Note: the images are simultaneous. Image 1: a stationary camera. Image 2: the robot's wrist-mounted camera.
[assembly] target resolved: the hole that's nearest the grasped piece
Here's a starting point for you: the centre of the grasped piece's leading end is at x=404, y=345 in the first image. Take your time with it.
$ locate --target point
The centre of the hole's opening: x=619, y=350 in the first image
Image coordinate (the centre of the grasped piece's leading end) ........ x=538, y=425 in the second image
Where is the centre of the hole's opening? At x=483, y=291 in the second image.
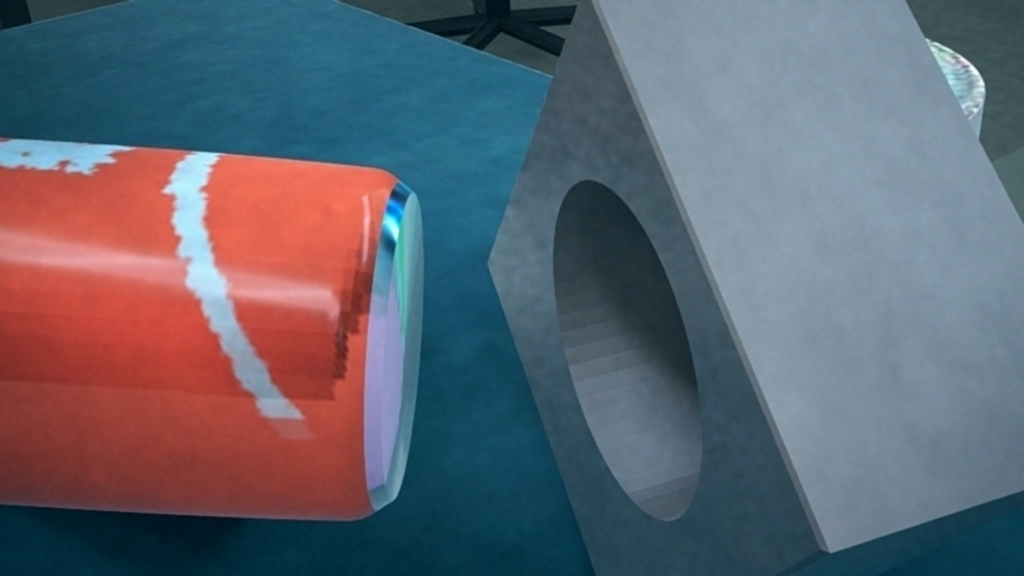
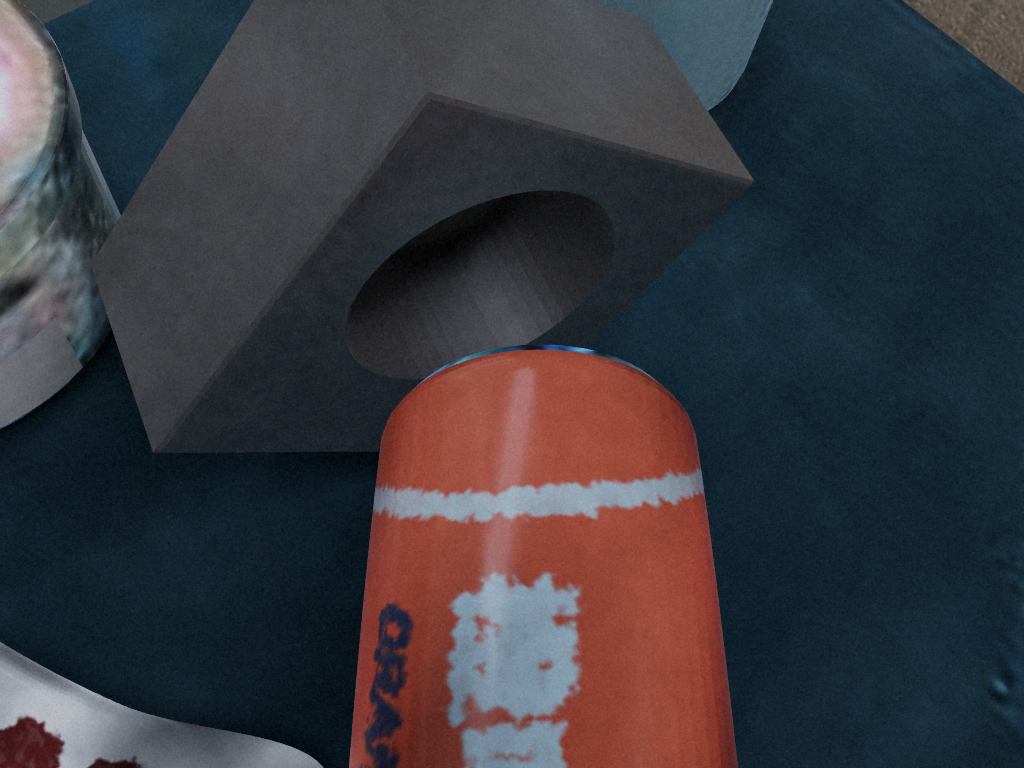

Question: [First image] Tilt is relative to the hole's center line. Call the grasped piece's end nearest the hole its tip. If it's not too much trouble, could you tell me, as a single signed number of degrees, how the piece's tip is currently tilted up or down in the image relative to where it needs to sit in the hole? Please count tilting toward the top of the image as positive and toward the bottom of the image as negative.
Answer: -18°
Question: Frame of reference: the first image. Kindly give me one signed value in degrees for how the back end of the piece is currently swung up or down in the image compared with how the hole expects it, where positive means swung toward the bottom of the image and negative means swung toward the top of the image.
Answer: -18°
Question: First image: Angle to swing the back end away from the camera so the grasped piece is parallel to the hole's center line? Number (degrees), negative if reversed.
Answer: -17
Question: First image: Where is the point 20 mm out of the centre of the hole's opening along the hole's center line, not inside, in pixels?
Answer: x=504, y=380
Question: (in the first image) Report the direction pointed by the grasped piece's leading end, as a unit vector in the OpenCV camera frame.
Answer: [1.00, 0.06, -0.03]
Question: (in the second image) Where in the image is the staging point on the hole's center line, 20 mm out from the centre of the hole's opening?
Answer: x=525, y=374
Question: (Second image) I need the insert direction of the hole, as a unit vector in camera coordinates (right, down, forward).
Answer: [-0.40, -0.80, 0.44]
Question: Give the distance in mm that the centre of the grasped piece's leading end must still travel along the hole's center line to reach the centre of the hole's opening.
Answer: 34.4 mm
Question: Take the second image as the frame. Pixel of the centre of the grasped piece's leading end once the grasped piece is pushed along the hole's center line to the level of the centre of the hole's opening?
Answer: x=462, y=275
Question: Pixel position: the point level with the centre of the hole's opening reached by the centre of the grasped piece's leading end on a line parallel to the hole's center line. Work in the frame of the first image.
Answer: x=606, y=296
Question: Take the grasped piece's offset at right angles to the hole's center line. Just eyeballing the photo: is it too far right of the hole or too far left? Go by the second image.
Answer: It's too far left.
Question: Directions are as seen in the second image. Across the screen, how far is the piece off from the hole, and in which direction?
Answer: 2.2 mm to the left
